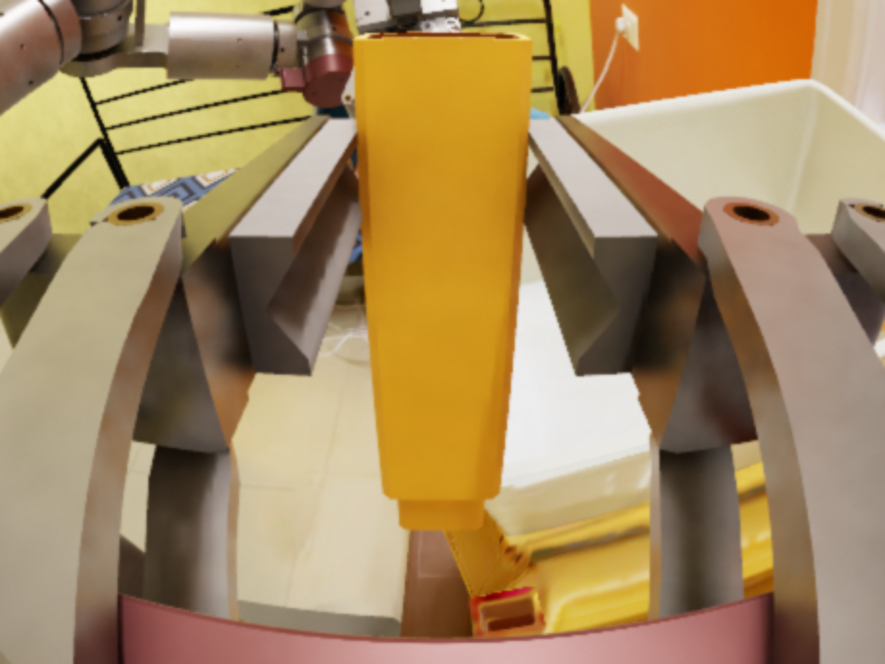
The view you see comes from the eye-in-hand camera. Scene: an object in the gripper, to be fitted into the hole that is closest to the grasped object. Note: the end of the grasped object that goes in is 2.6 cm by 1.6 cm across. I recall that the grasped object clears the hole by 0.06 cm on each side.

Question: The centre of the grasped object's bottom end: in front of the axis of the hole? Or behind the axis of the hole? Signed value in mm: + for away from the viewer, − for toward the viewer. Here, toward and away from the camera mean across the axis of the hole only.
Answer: 8.4
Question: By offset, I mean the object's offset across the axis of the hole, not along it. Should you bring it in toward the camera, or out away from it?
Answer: In toward the camera
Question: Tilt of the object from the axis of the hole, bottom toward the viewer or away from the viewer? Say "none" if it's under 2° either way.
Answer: toward
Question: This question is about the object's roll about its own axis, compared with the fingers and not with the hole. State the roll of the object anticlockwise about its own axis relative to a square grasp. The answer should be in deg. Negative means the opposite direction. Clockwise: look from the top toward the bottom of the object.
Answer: 0
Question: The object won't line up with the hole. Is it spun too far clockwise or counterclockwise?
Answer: It's spun 4° too far clockwise.
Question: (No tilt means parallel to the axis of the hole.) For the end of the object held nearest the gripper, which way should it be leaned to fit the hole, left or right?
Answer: left
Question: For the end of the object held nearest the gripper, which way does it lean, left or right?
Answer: right
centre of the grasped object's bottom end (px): [441, 510]
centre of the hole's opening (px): [507, 613]
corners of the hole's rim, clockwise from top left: [478, 602], [531, 594], [537, 624], [482, 633]
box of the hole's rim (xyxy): [478, 594, 537, 633]
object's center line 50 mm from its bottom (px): [441, 397]
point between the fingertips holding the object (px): [442, 161]
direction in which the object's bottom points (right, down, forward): [0.00, 0.93, 0.36]
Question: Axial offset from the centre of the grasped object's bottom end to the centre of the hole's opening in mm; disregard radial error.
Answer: Hard to tell when looking along the axis: about 106 to 136 mm. A look from the side would help.
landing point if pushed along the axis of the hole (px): [479, 606]
